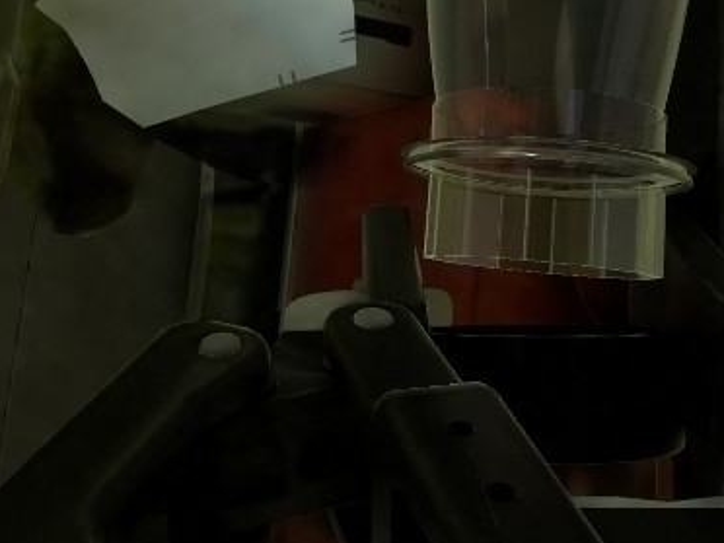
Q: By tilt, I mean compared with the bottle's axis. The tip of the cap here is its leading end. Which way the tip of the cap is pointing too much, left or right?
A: It points too much to the left.
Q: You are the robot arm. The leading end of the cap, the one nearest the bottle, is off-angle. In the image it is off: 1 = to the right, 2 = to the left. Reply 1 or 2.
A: 2
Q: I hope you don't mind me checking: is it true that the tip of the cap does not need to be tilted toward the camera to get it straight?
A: Yes
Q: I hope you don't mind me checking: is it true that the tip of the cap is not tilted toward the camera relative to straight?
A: No
